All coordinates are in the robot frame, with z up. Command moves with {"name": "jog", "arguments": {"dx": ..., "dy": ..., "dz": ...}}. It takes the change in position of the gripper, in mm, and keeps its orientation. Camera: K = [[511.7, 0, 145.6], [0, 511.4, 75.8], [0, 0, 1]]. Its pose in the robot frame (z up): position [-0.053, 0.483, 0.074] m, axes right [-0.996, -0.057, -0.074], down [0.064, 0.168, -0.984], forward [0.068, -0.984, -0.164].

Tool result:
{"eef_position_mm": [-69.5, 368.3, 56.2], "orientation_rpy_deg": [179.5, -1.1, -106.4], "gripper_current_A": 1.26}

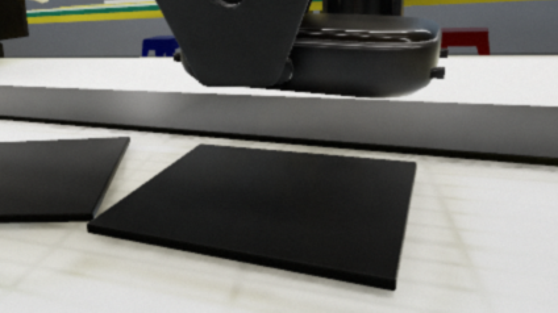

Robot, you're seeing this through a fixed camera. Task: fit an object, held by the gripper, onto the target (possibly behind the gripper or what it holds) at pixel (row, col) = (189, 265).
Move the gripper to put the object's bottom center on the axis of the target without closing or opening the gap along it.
{"name": "jog", "arguments": {"dx": 11.0, "dy": 8.9, "dz": 0.0}}

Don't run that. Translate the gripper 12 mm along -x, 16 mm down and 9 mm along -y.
{"name": "jog", "arguments": {"dx": -12.0, "dy": -9.0, "dz": -16.0}}
